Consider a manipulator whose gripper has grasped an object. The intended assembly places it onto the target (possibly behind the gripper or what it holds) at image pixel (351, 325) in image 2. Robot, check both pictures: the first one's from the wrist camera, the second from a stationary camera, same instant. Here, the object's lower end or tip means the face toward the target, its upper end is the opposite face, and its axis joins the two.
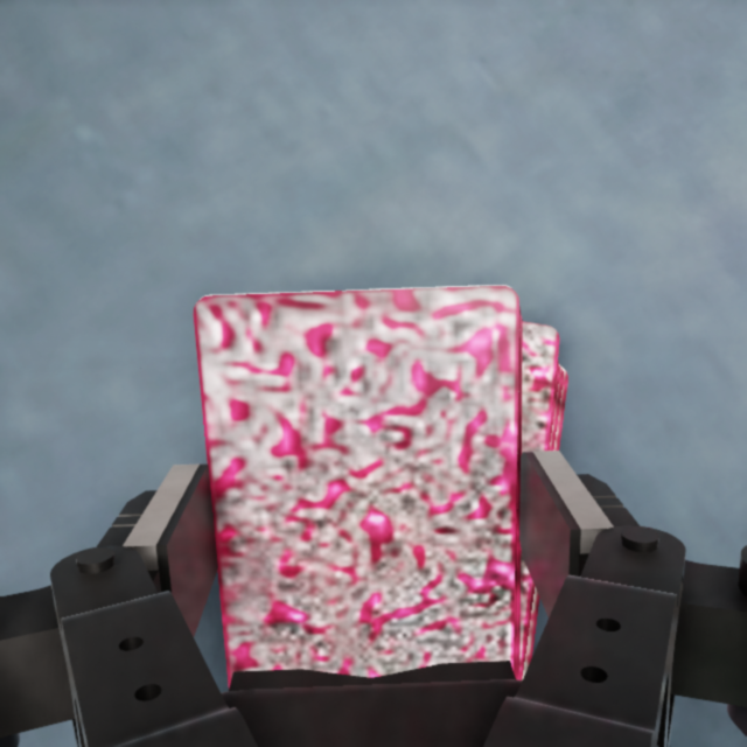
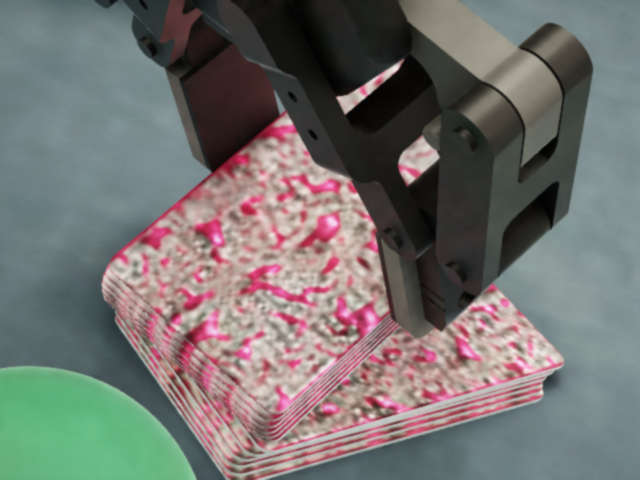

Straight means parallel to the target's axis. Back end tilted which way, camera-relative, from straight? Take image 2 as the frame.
Toward the camera.
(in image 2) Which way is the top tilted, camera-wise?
Toward the camera.
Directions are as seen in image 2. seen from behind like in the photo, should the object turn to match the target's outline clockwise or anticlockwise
clockwise
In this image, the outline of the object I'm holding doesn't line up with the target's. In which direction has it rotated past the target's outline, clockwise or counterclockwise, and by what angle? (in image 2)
Counterclockwise, 13°.
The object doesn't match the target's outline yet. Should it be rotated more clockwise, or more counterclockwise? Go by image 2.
It should be rotated more clockwise.
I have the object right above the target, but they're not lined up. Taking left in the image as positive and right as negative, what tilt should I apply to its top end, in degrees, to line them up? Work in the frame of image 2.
-16°
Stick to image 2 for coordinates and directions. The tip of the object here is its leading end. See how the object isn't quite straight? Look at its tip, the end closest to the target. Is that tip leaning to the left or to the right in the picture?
Right
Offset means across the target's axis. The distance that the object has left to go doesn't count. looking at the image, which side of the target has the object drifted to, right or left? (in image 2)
left
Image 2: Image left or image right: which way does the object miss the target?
Image left
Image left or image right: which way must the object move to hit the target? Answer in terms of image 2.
Image right
